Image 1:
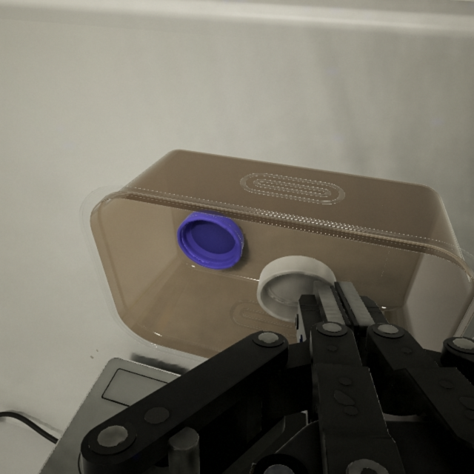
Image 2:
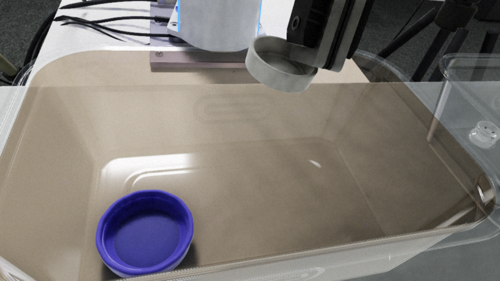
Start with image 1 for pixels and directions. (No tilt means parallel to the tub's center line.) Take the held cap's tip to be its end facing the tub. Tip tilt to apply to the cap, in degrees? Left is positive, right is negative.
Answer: -10°

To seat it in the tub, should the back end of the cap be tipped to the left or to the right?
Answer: left

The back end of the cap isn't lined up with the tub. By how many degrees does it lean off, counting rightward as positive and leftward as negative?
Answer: +10°

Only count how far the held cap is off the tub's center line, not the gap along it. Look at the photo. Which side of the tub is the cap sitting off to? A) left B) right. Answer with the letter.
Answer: B

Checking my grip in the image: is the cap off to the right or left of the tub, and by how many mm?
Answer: Right, 11.2 mm

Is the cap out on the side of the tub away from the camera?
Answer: No

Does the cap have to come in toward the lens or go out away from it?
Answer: out
